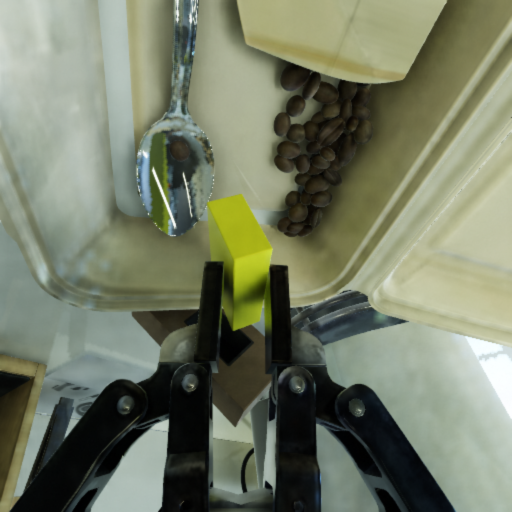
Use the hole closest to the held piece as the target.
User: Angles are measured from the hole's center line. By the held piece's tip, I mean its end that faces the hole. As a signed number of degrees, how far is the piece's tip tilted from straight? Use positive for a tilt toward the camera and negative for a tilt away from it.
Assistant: -7.0°

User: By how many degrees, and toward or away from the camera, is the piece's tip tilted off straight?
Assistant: 7.0 degrees, away from the camera.

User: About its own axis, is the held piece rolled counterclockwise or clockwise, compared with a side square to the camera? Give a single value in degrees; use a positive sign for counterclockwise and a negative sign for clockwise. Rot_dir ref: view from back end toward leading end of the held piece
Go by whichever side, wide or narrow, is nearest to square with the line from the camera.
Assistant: +23.2

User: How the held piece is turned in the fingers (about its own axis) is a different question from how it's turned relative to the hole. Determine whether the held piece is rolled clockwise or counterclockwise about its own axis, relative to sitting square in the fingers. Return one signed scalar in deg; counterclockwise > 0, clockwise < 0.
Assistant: +23.1

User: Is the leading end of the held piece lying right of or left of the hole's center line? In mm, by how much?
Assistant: 4.6 mm right

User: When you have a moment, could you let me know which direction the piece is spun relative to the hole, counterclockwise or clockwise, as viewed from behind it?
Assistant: Clockwise

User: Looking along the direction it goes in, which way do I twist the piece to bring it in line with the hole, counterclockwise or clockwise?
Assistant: Twist it 24.1° counterclockwise.

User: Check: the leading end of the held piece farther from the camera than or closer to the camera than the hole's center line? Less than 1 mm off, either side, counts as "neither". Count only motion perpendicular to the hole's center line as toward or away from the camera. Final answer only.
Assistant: Farther

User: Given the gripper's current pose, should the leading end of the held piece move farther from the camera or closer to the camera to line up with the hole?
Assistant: Closer
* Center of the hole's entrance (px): x=218, y=332
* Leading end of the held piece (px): x=235, y=301
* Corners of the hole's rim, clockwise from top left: x=186, y=322, x=210, y=303, x=251, y=341, x=227, y=364
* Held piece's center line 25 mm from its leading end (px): x=236, y=274
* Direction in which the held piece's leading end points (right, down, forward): [-0.07, 0.58, 0.81]
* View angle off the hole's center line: 28.8°
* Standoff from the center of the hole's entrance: 29.1 mm
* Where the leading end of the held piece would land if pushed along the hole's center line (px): x=227, y=330
